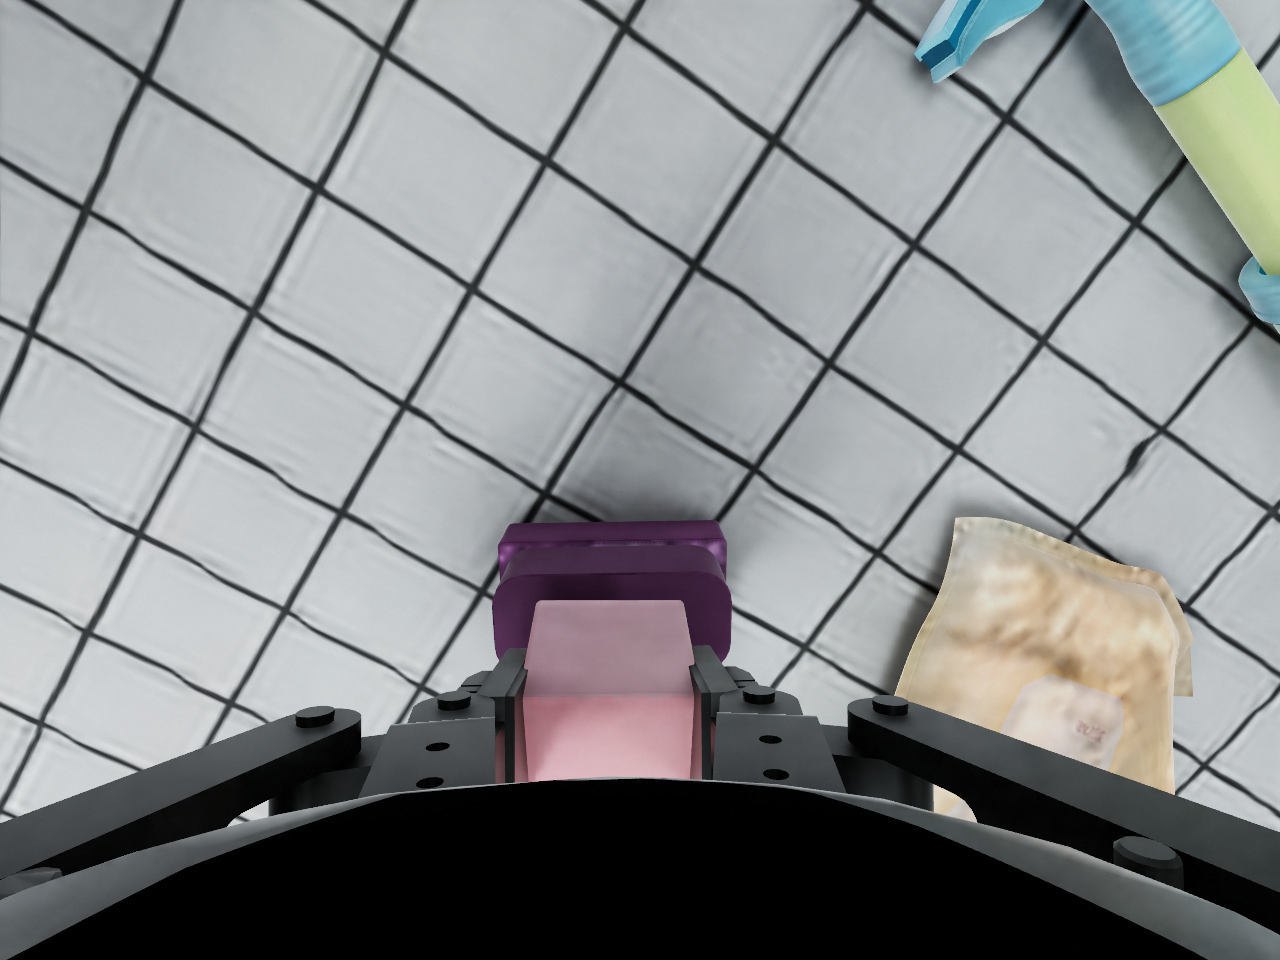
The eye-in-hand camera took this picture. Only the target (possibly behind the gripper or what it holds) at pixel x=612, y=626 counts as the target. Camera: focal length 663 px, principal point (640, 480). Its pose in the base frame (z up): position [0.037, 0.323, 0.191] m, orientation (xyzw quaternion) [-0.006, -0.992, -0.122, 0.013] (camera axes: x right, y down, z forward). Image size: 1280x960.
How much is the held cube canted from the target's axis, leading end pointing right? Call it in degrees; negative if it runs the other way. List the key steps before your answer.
Leading end at (609, 657)
30 mm back along its center line: (609, 756)
If it were straight, that would be at (607, 737)
The difference has a component of 3.2 px right
At about 5.31 px/mm, that's 3.2 / 5.31 = 0.6 mm
Its tail end leans asin(0.6 / 30) = 1° that way, so its leading end points left
So: -1
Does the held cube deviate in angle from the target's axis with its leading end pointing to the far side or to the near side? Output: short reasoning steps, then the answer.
Leading end at (609, 657)
30 mm back along its center line: (609, 756)
If it were straight, that would be at (607, 737)
The difference has a component of 19.2 px to the far side
At about 4.64 px/mm, that's 19.2 / 4.64 = 4.1 mm
Its tail end leans asin(4.1 / 30) = 8° that way, so its leading end points to the near side
So: Near side
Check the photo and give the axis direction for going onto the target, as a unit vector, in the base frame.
[0.00, 0.00, -1.00]
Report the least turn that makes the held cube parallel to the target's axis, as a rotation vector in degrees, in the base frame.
[8, 1, 0]
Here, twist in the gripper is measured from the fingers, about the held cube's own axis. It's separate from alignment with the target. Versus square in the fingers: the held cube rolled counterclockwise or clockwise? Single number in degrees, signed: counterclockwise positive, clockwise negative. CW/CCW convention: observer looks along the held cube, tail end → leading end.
-1
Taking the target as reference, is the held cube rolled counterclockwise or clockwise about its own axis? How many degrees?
Clockwise, 1 degree
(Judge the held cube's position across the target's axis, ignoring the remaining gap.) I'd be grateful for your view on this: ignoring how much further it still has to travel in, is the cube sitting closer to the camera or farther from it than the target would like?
farther
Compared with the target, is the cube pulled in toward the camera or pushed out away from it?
Pushed out
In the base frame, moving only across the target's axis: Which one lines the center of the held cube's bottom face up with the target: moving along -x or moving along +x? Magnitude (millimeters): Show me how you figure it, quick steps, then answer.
Move right ≈ 0.4 mm, along [-1.00, 0.05, 0.00]
Move to the far side ≈ -1.6 mm, along [0.05, 1.00, 0.00]
x: 0.4 × -1.0 + -1.6 × 0.05 = -0.5 mm
So: -x, 0.5 mm
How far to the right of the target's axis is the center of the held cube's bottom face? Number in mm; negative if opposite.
-0.4
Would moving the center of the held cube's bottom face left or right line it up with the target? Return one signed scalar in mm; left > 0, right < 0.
-0.4
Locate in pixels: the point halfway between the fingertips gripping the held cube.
(609, 702)
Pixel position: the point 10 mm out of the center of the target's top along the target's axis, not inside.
(612, 645)
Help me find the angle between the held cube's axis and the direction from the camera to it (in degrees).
37 degrees
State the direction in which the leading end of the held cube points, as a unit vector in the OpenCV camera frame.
[-0.04, -0.37, 0.93]
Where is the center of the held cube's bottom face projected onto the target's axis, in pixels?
(612, 651)
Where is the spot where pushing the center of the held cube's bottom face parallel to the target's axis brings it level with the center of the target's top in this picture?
(610, 631)
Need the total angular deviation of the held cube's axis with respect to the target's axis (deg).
8 degrees
